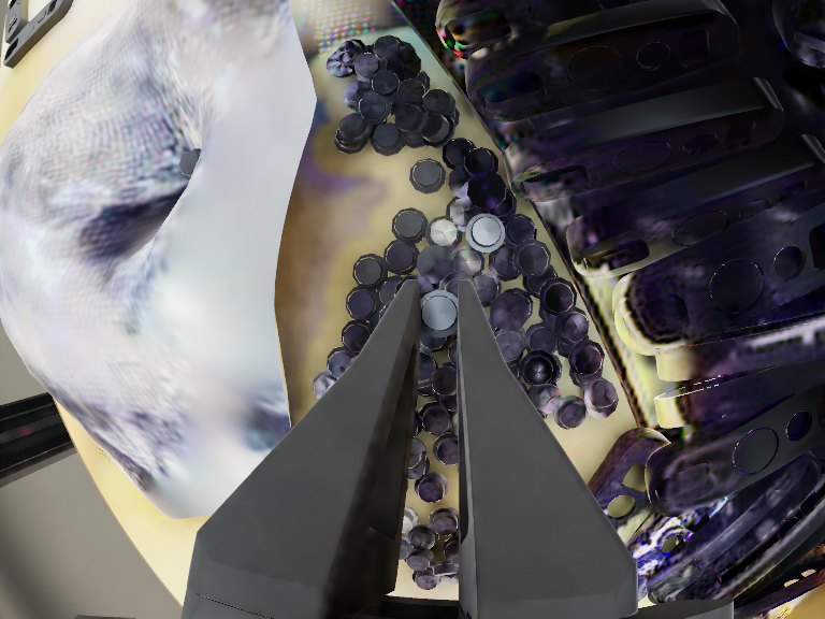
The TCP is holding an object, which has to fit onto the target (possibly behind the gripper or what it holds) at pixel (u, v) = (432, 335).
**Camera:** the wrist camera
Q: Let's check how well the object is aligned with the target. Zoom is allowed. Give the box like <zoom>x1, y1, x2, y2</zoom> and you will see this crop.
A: <zoom>380, 240, 510, 370</zoom>
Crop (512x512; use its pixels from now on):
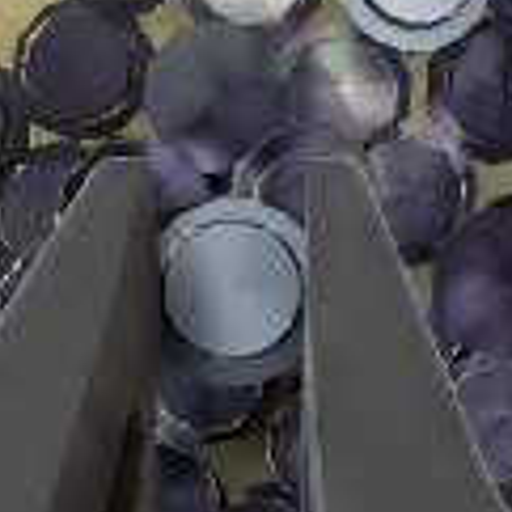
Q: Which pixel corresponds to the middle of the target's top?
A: (205, 378)
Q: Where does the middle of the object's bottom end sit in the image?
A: (234, 293)
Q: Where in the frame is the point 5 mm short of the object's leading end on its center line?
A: (231, 289)
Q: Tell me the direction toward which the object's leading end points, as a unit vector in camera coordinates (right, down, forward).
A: [0.10, 0.07, 0.99]
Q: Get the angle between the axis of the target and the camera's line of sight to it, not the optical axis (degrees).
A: 7.9
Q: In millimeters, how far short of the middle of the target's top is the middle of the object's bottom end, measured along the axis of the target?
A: Hard to tell when looking along the axis: roughly 14 to 28 mm. A side view would help.
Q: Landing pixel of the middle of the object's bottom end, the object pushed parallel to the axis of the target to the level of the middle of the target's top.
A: (243, 274)
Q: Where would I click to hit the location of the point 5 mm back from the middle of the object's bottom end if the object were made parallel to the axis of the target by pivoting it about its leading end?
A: (231, 299)
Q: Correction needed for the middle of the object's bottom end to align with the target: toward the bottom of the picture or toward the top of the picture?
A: down
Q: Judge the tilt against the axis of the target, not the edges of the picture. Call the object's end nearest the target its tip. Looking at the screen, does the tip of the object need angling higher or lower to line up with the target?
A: Higher
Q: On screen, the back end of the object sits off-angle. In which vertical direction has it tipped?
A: Up
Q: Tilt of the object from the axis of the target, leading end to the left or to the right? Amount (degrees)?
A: 0.1° left
